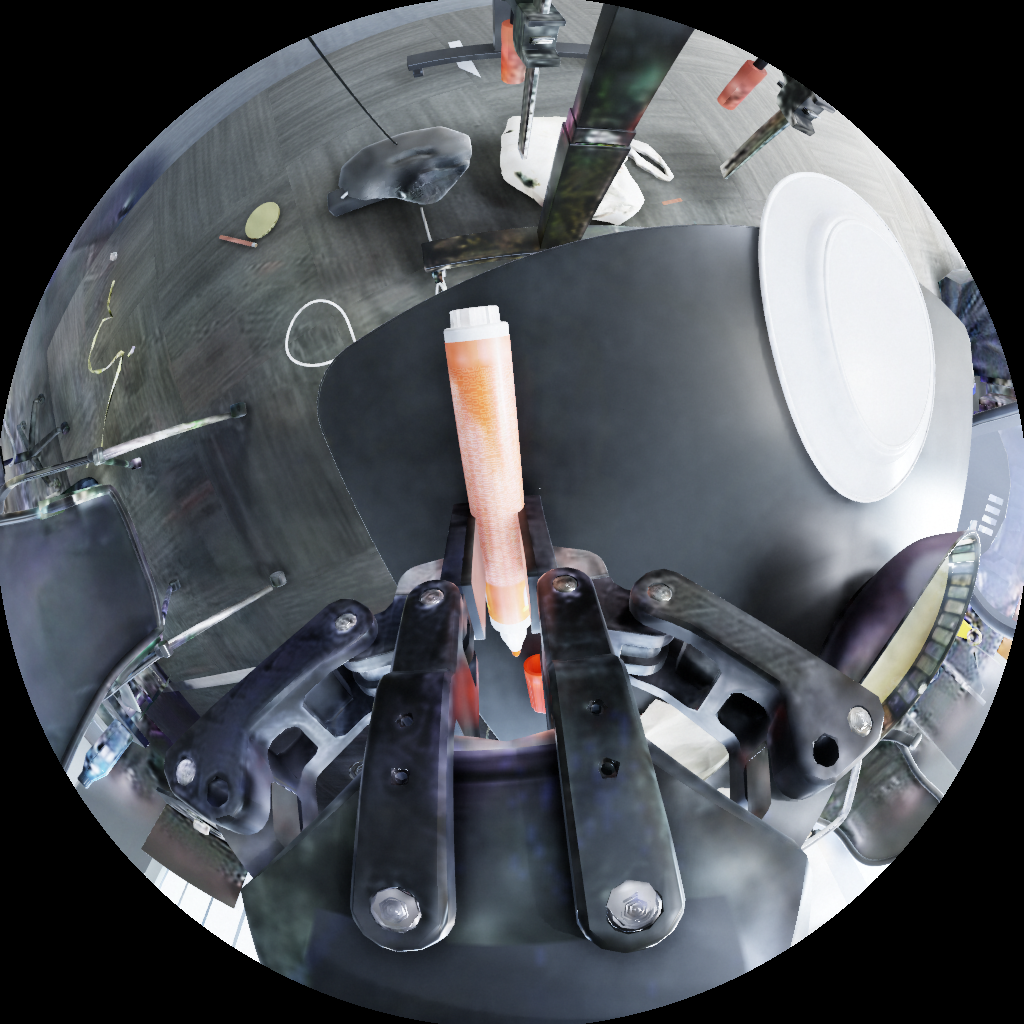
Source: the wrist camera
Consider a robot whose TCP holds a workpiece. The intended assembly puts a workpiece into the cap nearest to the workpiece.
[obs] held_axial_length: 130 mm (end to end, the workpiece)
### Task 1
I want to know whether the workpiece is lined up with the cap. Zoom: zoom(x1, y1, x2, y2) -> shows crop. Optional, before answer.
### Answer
zoom(450, 590, 570, 710)
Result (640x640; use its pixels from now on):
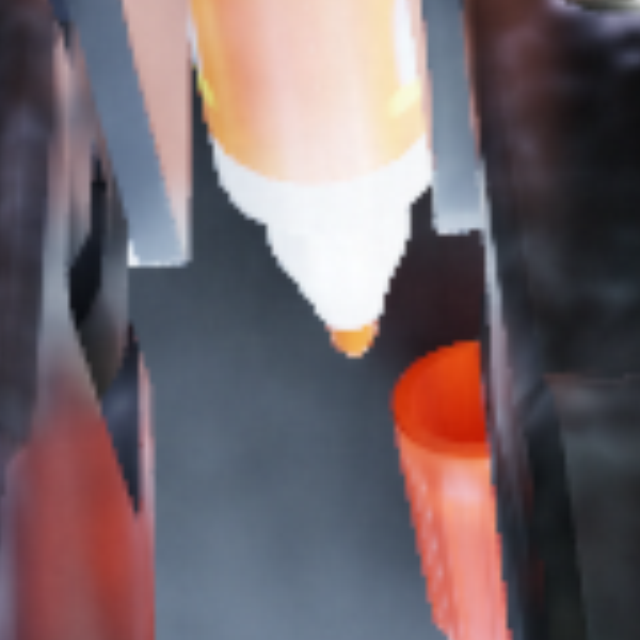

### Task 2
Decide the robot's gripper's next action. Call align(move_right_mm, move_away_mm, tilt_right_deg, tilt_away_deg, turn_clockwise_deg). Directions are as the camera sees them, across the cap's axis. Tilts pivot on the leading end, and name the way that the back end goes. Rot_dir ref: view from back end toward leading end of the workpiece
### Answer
align(9.5, -2.6, 0, 14, 0)

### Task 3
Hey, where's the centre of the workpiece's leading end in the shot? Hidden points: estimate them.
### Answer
(355, 352)

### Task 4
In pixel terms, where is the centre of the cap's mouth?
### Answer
(480, 396)

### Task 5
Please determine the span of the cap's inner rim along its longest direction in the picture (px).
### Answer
141

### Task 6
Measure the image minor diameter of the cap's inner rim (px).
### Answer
92

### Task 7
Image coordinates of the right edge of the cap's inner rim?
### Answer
(550, 387)

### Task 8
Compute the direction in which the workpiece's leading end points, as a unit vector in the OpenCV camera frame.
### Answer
[0.09, 0.85, 0.53]

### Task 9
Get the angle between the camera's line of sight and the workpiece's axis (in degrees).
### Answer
35

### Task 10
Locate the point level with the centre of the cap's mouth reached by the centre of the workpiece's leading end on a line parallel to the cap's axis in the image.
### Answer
(360, 387)

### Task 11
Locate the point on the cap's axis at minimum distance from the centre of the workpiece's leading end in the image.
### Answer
(477, 360)

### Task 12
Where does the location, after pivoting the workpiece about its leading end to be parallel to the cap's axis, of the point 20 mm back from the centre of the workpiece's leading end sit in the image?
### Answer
(329, 153)

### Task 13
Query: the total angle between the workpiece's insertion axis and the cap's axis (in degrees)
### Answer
14
